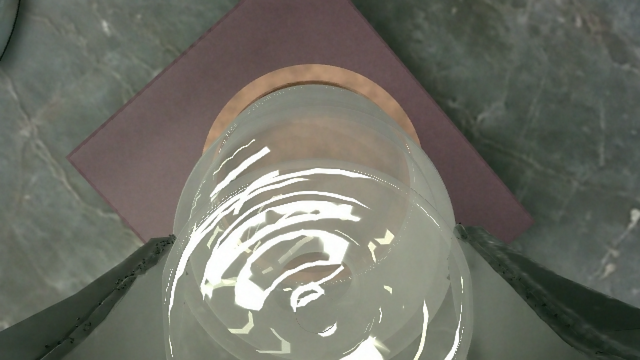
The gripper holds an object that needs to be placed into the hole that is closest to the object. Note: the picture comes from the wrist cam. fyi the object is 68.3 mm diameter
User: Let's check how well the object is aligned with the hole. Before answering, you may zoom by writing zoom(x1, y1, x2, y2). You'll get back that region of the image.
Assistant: zoom(90, 10, 440, 360)
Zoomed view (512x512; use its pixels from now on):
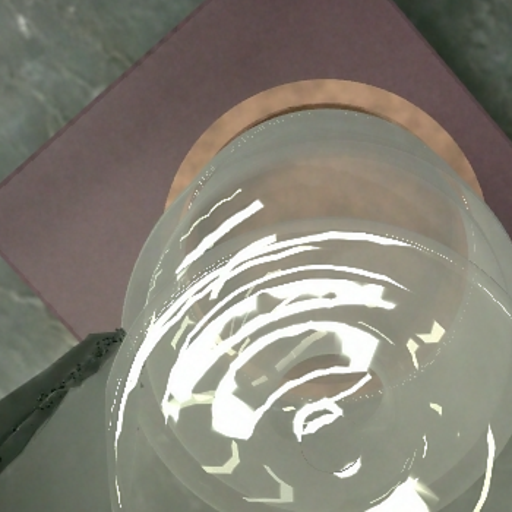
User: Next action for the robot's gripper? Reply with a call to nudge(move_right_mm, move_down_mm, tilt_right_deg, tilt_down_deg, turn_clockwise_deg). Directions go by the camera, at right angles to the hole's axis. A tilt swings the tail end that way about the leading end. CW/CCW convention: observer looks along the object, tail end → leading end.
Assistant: nudge(-0.1, -0.8, 0, -4, 0)
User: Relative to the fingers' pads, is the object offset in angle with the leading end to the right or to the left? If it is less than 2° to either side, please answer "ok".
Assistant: ok
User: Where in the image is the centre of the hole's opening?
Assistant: (325, 245)
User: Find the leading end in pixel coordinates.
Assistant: (327, 261)
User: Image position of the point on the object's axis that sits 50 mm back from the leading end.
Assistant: (328, 318)
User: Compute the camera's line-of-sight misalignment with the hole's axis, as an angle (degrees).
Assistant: 7°
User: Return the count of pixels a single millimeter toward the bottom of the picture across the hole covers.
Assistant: 4.1
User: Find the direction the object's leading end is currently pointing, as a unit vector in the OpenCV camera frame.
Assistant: [-0.01, -0.19, 0.98]
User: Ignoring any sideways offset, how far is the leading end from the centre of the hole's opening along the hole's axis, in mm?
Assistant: Hard to tell when looking along the axis: roughly 2 to 29 mm. A side view would settle it.
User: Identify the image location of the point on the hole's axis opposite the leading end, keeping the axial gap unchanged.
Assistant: (326, 258)
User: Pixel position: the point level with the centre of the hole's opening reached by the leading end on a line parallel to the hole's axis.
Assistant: (326, 248)
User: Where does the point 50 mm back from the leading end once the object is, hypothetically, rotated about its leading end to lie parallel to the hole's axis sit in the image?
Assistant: (328, 299)
